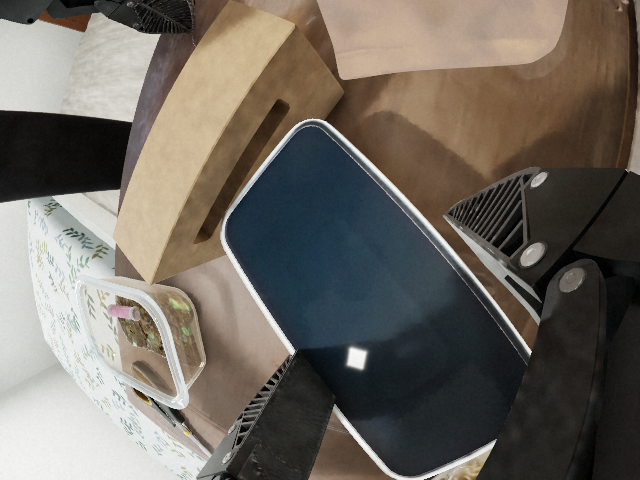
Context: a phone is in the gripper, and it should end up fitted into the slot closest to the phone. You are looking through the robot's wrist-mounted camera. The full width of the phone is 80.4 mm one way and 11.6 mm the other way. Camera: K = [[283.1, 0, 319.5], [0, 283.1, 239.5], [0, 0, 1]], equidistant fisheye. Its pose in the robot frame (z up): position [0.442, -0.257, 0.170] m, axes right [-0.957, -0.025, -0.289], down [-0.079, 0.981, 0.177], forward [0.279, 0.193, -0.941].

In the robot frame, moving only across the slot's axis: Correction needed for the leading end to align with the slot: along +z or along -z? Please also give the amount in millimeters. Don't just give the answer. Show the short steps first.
Move toward the bottom of the picture ≈ 8.5 mm, along [0.55, 0.78, 0.30]
Move to the far side ≈ -6.3 mm, along [0.18, 0.25, -0.95]
z: 8.5 × 0.3 + -6.3 × -0.95 = 8.5 mm
So: +z, 8.5 mm
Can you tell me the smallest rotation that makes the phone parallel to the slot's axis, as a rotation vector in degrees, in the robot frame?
[-9, -13, 7]
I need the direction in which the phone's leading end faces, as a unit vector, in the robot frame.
[0.71, -0.65, -0.28]
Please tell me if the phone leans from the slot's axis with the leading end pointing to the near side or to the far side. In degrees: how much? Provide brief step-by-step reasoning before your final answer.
If it were straight, the phone would be seen about 66° from end-on
It's seen about 53° from end-on
Its back end leans 66 - 53 = 13° to the near side, so its leading end points to the far side
So: far side, 13°
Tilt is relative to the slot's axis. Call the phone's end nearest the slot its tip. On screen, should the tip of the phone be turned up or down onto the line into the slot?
down
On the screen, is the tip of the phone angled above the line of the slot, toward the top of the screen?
Yes
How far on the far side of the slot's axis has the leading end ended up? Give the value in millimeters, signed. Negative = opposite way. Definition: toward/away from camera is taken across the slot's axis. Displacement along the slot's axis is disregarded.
6.3
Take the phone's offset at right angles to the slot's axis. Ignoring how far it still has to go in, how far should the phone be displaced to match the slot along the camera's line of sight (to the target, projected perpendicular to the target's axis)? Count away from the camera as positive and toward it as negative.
-6.3 mm
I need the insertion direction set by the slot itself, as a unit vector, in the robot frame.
[0.81, -0.58, 0.00]
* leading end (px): x=261, y=173
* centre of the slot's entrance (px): x=237, y=176
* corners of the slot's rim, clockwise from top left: x=278, y=97, x=292, y=106, x=209, y=240, x=192, y=245
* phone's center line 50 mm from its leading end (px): x=320, y=251
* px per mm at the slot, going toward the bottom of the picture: 2.1
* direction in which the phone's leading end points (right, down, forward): [-0.58, -0.74, 0.34]
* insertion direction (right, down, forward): [-0.76, -0.63, 0.12]
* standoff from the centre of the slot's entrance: 6.2 mm
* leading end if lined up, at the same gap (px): x=246, y=184
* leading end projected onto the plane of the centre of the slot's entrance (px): x=253, y=166
